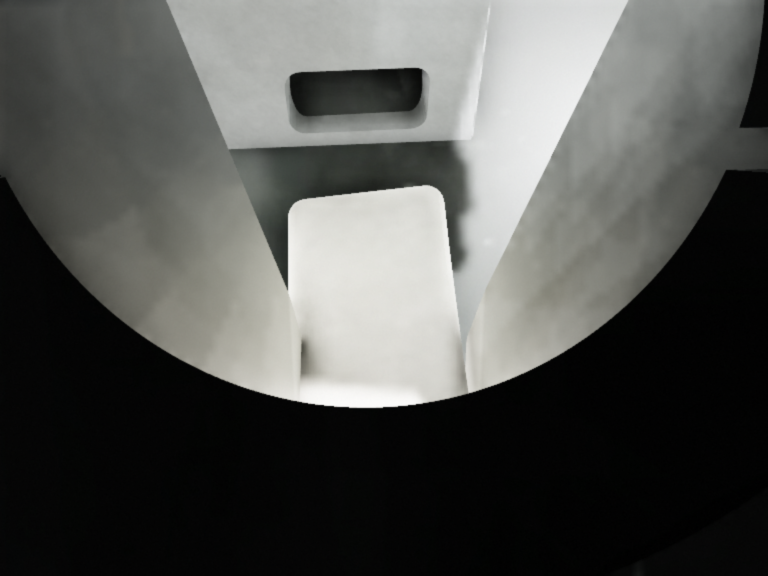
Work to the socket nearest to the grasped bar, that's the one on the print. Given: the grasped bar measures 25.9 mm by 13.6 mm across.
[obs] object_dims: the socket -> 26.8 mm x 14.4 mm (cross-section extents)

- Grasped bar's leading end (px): (367, 207)
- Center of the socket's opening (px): (357, 102)
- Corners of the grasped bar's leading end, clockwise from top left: (287, 195), (437, 177), (440, 219), (303, 235)
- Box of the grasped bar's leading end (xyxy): [287, 177, 440, 235]
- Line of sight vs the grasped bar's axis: 56°
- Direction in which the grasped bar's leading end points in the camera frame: [-0.07, -0.89, 0.46]
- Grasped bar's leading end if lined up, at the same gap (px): (362, 198)
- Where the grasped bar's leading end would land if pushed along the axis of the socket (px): (361, 111)
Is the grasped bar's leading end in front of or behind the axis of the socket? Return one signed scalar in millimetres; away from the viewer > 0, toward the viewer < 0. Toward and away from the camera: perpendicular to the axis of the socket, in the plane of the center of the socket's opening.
2.2
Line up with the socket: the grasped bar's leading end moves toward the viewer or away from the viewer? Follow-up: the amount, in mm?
Toward, 2.2 mm
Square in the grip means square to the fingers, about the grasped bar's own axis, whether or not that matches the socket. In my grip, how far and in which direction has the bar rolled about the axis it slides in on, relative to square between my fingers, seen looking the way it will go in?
7° counterclockwise
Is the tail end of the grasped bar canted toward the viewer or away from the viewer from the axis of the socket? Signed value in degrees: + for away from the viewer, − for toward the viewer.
8
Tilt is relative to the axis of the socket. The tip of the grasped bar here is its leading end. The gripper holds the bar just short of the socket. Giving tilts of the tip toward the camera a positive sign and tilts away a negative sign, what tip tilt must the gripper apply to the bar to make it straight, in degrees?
-8°
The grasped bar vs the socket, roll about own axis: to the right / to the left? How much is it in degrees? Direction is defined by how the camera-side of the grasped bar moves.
Left, 7°
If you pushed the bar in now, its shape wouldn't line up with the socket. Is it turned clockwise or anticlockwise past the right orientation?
It's turned anticlockwise past it.
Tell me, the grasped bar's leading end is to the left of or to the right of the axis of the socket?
Right
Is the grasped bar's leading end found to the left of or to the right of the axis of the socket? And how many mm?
Right, 0.7 mm
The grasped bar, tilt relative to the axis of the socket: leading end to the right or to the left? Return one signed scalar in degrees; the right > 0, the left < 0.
-1
